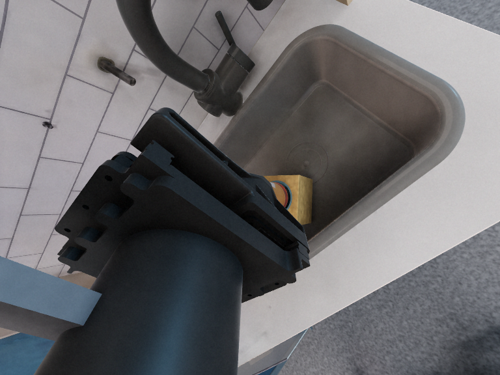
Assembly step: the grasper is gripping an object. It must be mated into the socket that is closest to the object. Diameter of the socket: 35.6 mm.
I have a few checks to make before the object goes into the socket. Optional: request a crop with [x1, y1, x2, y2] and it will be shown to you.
[240, 140, 340, 240]
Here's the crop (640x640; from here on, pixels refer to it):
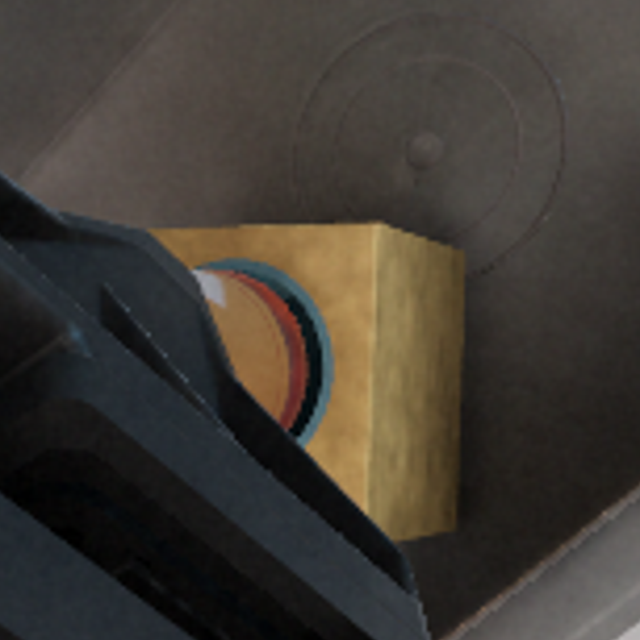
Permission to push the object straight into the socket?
No. Swing the object's rear end 5° toward the top of the picture and 5° further from the camera, pivoting on its leading end. Then push it straight in.
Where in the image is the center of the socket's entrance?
(229, 369)
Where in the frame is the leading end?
(217, 367)
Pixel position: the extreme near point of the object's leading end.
(311, 374)
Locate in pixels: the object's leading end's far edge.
(130, 361)
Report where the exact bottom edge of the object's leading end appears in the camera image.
(213, 463)
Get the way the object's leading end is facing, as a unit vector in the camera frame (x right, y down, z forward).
[0.50, -0.01, 0.86]
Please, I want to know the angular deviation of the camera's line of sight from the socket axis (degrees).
28
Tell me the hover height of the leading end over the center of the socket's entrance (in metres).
0.004
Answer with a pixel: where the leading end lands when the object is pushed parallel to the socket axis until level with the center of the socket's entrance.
(229, 368)
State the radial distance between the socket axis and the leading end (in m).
0.000
